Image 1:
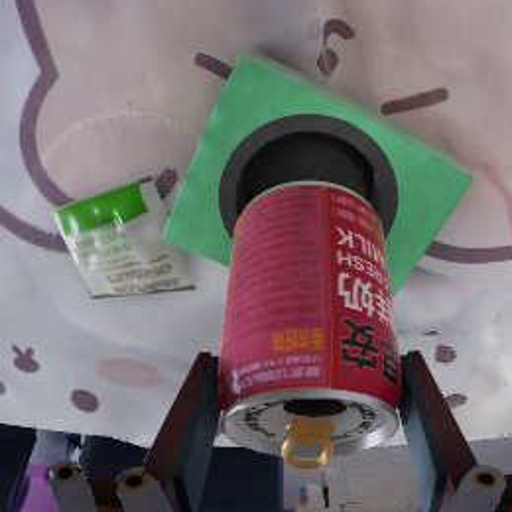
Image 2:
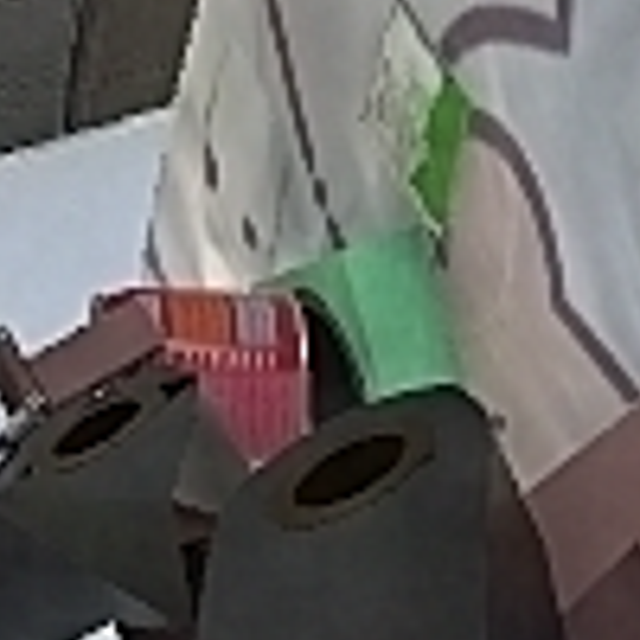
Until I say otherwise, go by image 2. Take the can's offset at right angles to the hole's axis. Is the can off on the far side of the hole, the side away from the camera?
Yes

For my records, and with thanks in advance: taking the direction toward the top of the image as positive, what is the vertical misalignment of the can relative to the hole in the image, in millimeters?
+9 mm

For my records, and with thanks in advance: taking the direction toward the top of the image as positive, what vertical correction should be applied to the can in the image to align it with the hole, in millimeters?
-9 mm

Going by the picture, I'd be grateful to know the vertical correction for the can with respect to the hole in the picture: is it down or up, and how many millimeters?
Down, 9 mm

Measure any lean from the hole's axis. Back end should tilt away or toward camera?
toward

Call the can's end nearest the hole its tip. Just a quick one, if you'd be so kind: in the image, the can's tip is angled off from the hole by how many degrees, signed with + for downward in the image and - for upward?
+18.6°

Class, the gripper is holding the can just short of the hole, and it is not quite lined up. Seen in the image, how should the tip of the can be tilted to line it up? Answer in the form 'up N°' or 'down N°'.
up 18.6°
